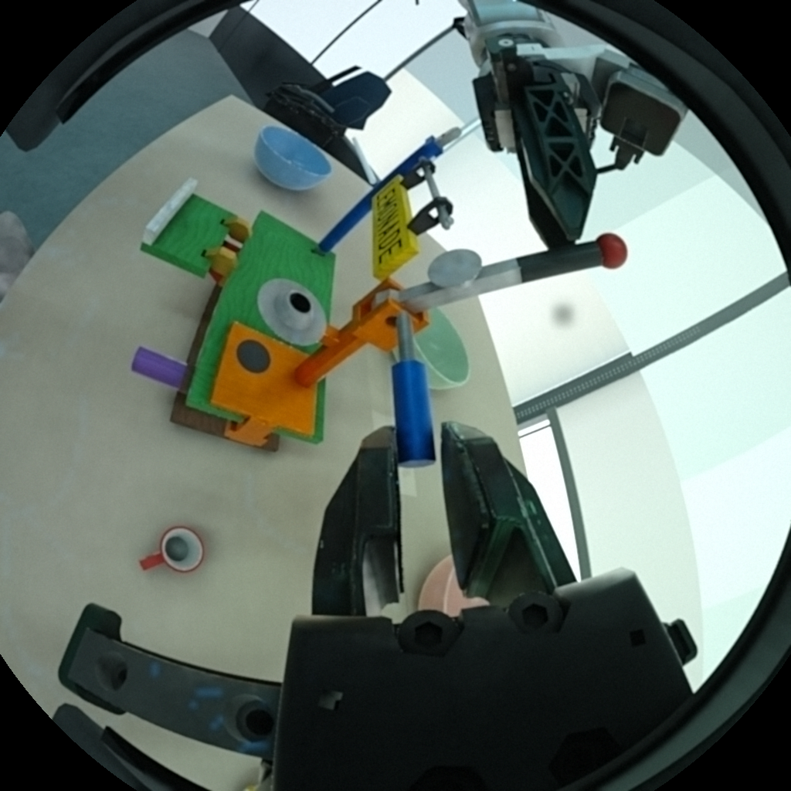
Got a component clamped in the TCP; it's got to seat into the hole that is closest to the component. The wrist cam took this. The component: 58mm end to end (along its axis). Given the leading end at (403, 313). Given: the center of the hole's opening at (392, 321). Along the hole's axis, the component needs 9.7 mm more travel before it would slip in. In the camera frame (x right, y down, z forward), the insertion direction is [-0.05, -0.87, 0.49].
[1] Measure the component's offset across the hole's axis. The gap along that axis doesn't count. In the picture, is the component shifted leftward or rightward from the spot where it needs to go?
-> It's shifted rightward.

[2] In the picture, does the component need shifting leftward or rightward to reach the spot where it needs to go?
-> It needs shifting leftward.

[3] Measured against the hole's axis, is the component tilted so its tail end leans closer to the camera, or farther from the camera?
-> farther

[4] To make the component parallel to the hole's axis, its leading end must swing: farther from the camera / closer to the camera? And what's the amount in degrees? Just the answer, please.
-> farther, 6°

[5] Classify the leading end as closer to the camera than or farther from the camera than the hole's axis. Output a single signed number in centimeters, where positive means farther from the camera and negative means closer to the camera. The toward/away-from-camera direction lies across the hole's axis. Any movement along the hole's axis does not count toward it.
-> -1.53

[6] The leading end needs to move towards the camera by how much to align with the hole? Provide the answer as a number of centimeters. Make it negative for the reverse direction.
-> -1.53
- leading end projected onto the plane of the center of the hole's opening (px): (401, 296)
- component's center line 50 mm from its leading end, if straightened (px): (413, 433)
